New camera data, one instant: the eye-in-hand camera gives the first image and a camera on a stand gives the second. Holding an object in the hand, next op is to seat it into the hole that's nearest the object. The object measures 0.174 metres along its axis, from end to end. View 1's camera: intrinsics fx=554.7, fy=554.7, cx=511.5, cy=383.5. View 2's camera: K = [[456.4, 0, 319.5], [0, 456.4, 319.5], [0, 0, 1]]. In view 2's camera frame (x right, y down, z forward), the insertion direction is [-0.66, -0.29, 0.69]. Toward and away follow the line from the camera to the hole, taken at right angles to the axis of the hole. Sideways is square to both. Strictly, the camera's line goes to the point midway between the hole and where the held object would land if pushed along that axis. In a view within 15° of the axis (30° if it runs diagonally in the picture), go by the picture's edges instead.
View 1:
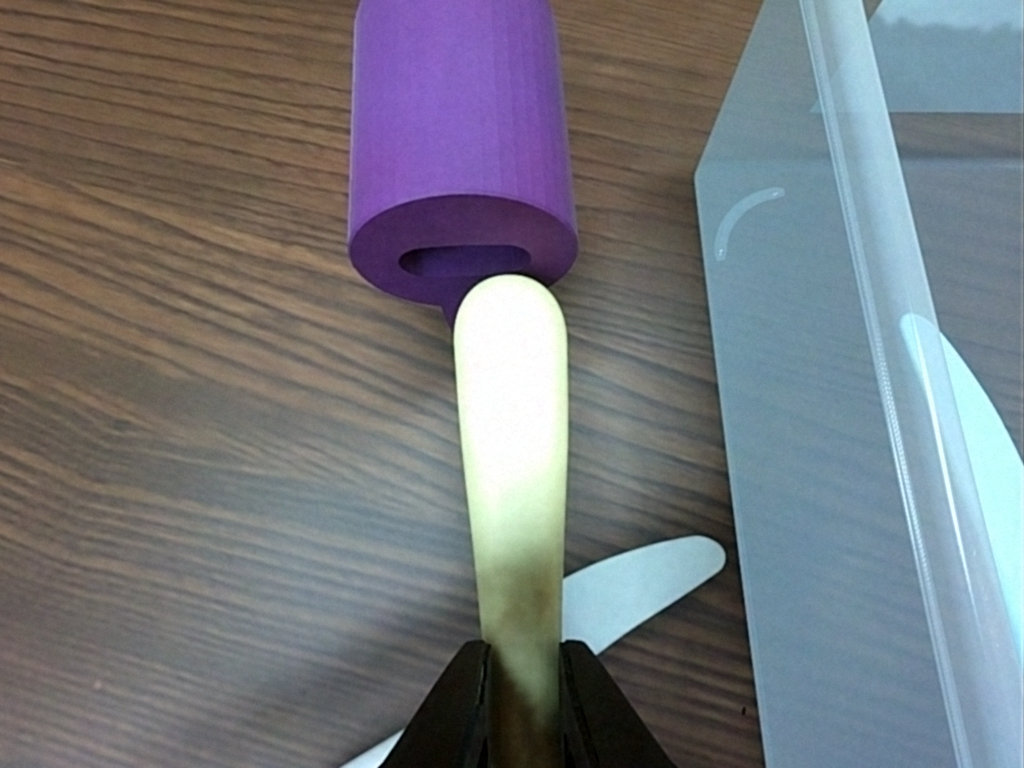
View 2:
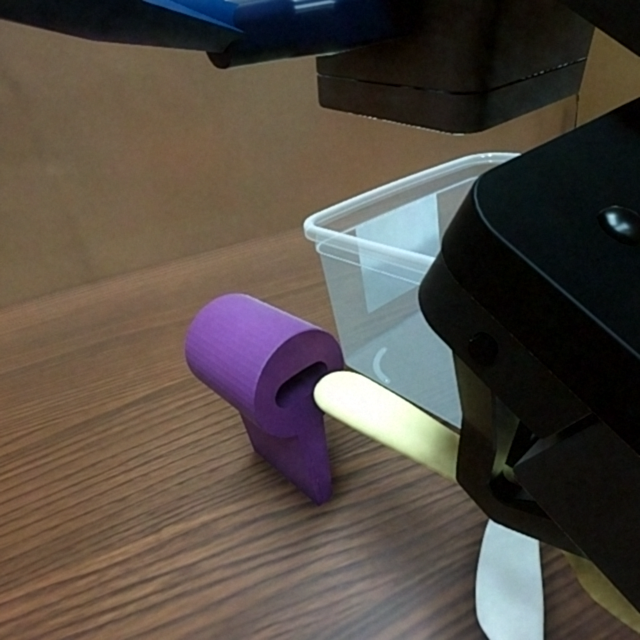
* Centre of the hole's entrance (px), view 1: (465, 261)
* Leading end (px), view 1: (507, 277)
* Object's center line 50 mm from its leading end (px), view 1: (519, 526)
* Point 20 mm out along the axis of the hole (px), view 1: (468, 354)
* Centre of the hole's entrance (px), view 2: (302, 384)
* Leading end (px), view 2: (323, 381)
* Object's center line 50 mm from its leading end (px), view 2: (425, 439)
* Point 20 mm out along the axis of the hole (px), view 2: (337, 405)
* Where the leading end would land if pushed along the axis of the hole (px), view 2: (319, 379)
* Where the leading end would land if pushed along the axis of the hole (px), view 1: (506, 266)
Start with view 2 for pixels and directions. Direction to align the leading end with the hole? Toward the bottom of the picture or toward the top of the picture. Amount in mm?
Down, 5.0 mm
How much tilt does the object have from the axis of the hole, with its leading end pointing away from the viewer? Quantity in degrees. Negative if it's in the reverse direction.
1
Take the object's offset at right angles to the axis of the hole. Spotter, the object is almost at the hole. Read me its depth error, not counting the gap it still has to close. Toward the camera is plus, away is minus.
-7.4 mm
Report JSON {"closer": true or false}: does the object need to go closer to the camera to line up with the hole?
{"closer": true}
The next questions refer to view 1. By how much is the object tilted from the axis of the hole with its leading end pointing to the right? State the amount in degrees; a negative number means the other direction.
1
